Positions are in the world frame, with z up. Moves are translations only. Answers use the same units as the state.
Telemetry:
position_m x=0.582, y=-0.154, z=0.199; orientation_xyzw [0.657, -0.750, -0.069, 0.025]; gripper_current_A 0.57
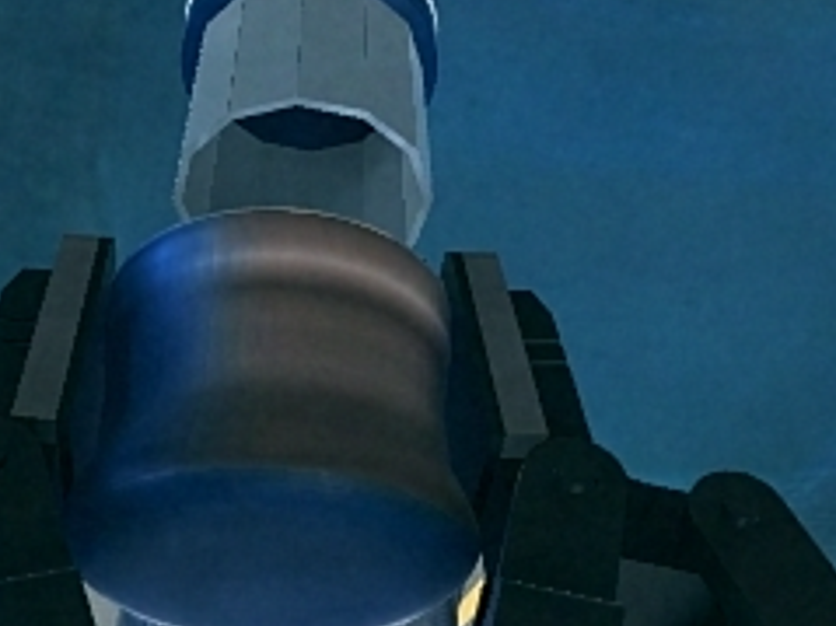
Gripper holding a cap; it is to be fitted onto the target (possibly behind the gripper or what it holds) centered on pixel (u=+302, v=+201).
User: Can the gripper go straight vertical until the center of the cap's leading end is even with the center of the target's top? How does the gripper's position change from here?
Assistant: x=0.000, y=0.000, z=-0.028

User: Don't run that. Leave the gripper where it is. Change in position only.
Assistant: x=0.000, y=0.000, z=0.000

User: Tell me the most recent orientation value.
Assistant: [0.657, -0.750, -0.069, 0.025]
